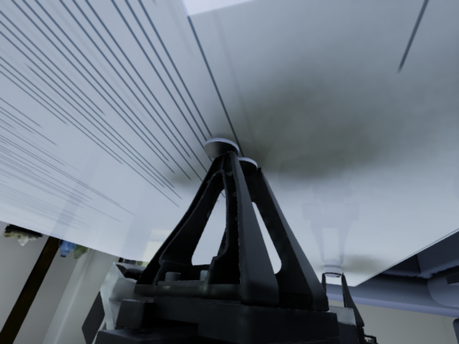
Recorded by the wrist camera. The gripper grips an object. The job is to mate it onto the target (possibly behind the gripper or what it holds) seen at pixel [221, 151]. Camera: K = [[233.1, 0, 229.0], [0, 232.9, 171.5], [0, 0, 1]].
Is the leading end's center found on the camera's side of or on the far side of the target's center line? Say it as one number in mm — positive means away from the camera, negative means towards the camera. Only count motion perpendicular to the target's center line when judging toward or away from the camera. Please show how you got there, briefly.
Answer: Leading end at (240, 164), target at (221, 151)
Gap along the axis ≈ 0.9 mm
Pushed straight on, it lands at (240, 163)
Its miss has a component of 8.6 px away from the camera
Scale that way ≈ 0.92 px/mm
Offset = 8.6 / 0.92 = 9.3 mm
=> 9.3
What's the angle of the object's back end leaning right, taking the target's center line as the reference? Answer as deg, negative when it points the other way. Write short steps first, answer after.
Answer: Leading end at (240, 164)
10 mm back along its center line: (240, 179)
If it were straight, that would be at (238, 179)
The difference has a component of 1.8 px right
At about 1.75 px/mm, that's 1.8 / 1.75 = 1.0 mm
Its back end leans asin(1.0 / 10) = 6° that way, so its leading end points left
=> 6
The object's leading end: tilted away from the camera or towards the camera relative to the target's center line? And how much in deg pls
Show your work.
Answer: Leading end at (240, 164)
10 mm back along its center line: (240, 179)
If it were straight, that would be at (238, 179)
The difference has a component of 0.1 px towards the camera
At about 0.8 px/mm, that's 0.1 / 0.8 = 0.1 mm
Its back end leans asin(0.1 / 10) = 1° that way, so its leading end points away from the camera
=> 1 degree away
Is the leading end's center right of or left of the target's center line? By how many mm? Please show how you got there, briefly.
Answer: Leading end at (240, 164), target at (221, 151)
Gap along the axis ≈ 0.9 mm
Pushed straight on, it lands at (240, 163)
Its miss has a component of 21.1 px right
Scale that way ≈ 1.73 px/mm
Offset = 21.1 / 1.73 = 12.2 mm
=> 12.2 mm right
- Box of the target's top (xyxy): [203, 141, 238, 161]
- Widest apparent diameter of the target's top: 36 px
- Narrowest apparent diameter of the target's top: 20 px
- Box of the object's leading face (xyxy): [223, 155, 257, 172]
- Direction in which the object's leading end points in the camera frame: [0.03, -0.87, 0.49]
